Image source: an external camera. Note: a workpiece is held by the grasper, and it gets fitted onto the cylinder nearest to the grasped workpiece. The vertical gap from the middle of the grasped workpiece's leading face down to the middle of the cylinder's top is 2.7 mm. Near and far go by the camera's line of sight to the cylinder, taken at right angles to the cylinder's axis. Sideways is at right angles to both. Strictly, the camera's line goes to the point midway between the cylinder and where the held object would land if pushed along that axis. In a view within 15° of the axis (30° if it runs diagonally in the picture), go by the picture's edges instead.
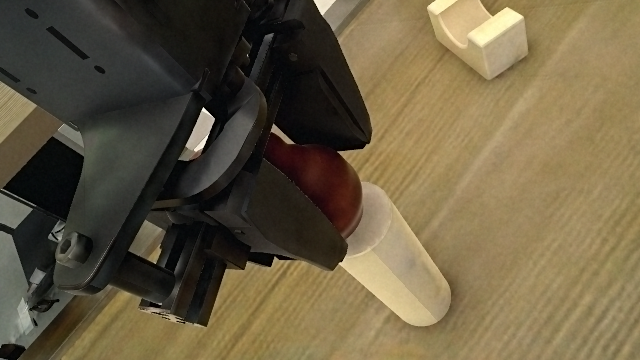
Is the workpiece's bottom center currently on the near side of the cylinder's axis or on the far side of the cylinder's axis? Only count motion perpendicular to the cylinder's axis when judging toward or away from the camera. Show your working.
Bottom at (329, 213), cylinder at (350, 216)
Gap along the axis ≈ 2.7 mm
Pushed straight on, it lands at (333, 217)
Its miss has a component of 11.2 px to the far side
Scale that way ≈ 2.29 px/mm
Offset = 11.2 / 2.29 = 4.9 mm
Answer: far side
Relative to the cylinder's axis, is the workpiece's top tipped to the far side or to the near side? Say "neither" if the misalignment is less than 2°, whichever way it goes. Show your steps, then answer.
If it were straight, the workpiece would be seen about 39° from end-on
It's seen about 39° from end-on
Its top leans 39 - 39 = 0°
Answer: neither
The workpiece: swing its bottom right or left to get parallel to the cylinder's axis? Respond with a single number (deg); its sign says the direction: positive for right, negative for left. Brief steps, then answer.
Bottom at (329, 213)
30 mm back along its center line: (285, 167)
If it were straight, that would be at (286, 167)
The difference has a component of 0.8 px left
At about 3.37 px/mm, that's 0.8 / 3.37 = 0.2 mm
Its top leans asin(0.2 / 30) = 0° that way
Answer: 0
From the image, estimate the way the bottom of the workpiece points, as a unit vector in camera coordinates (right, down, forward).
[0.46, 0.51, 0.72]
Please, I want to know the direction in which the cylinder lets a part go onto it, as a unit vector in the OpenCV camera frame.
[0.45, 0.51, 0.73]
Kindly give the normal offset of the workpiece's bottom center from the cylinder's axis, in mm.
6.7 mm
